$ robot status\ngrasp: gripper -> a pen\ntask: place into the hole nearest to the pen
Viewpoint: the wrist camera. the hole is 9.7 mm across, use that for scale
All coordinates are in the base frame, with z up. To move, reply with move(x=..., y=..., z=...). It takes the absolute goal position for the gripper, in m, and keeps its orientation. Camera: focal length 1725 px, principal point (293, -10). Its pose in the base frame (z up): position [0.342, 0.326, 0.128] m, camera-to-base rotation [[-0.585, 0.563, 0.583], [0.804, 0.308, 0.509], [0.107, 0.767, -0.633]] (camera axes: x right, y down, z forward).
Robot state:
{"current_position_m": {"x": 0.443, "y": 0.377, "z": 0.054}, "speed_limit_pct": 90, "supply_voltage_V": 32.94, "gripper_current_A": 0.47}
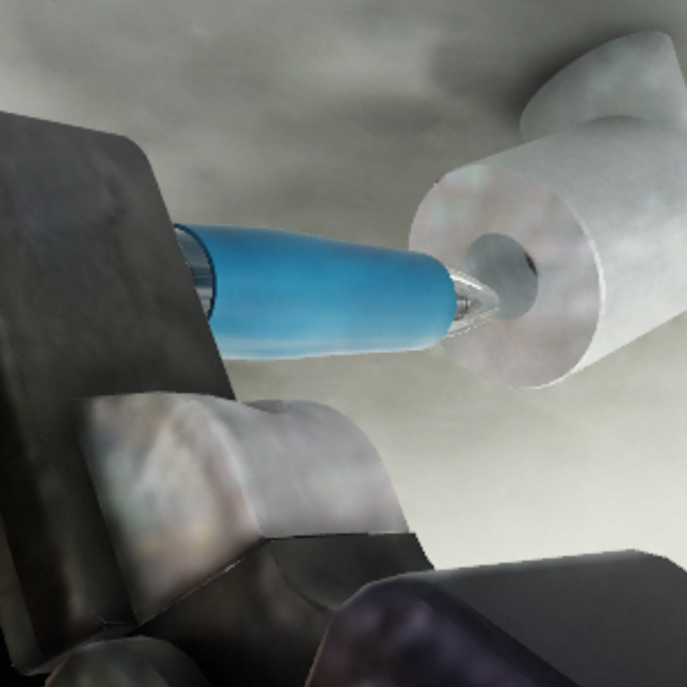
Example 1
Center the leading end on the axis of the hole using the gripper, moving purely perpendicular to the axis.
move(x=0.441, y=0.376, z=0.052)
